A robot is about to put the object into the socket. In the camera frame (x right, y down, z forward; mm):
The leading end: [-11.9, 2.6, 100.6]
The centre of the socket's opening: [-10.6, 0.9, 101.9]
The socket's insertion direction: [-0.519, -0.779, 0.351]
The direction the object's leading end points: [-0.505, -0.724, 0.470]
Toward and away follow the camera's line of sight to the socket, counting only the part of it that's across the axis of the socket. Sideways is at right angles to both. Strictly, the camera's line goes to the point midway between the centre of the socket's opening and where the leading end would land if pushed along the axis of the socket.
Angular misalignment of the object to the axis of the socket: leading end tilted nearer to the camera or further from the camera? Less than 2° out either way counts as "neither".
further
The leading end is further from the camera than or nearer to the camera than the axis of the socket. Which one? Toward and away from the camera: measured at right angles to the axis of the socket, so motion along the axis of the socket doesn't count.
nearer
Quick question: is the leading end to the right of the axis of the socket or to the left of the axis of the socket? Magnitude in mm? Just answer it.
left, 2 mm
